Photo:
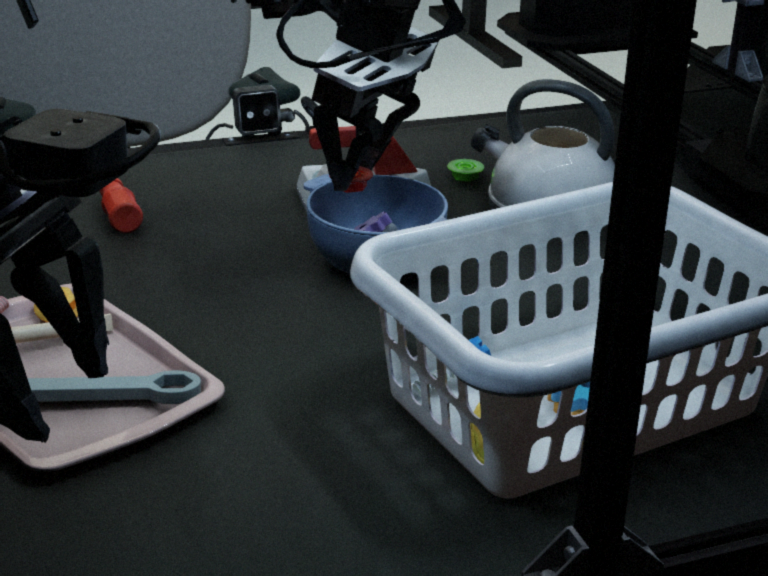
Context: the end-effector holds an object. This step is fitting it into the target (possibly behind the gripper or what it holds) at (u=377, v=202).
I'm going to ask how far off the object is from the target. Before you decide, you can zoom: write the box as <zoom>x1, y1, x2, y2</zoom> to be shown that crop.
<zoom>130, 90, 480, 440</zoom>
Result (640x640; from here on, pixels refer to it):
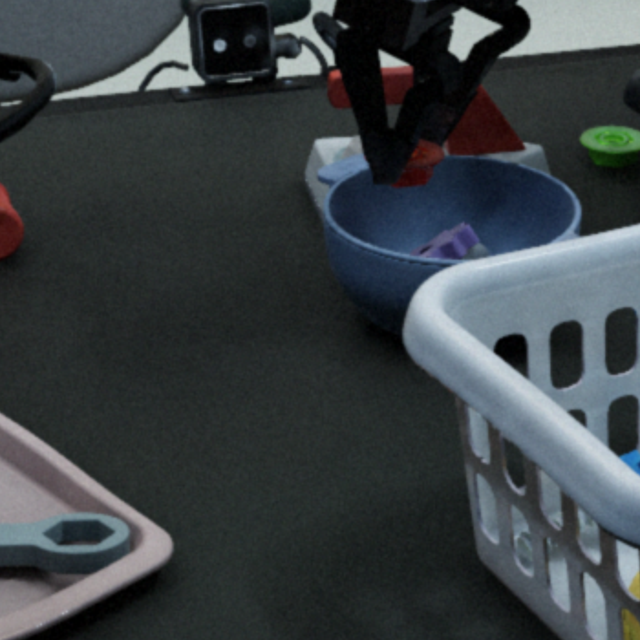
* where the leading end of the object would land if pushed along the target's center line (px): [404, 201]
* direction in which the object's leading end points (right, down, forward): [0.00, 0.89, 0.46]
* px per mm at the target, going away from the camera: 0.9
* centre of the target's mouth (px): [452, 206]
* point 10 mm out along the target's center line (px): [453, 186]
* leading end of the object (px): [404, 177]
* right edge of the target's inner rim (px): [576, 208]
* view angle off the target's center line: 65.8°
